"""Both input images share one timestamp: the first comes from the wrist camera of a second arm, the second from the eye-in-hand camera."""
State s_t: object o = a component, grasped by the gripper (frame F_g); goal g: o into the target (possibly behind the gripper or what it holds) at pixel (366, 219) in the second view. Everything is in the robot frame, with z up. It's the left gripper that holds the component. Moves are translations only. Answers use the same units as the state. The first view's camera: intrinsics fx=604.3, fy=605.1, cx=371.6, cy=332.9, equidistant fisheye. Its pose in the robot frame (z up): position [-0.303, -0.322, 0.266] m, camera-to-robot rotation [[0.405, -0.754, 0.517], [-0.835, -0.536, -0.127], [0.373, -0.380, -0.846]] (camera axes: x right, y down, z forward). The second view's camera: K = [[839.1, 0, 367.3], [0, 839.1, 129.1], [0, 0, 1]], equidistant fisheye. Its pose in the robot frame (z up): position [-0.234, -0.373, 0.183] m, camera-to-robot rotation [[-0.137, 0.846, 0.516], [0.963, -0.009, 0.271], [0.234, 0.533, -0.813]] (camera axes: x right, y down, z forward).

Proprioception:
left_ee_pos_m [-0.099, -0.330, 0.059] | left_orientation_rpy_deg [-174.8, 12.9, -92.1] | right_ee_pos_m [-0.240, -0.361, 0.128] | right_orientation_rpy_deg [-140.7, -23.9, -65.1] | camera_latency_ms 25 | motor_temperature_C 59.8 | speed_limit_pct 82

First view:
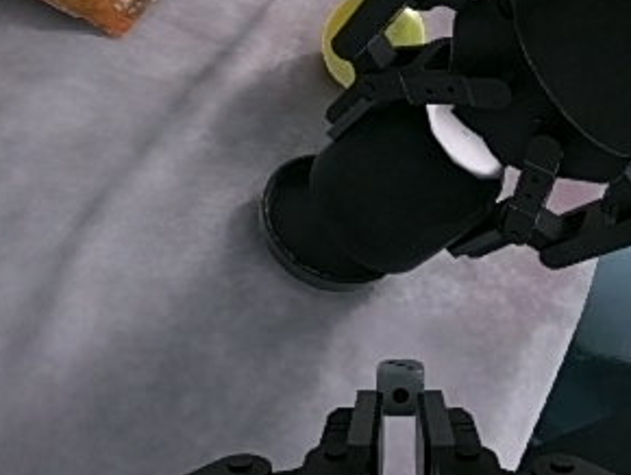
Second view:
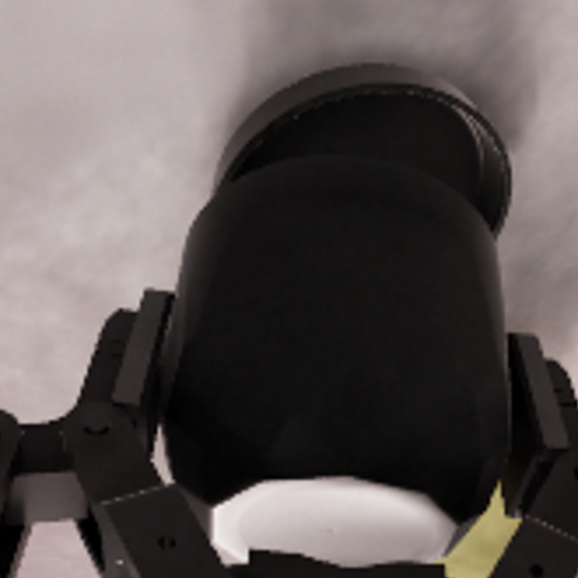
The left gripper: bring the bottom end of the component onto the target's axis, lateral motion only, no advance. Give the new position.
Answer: [-0.097, -0.317, 0.059]
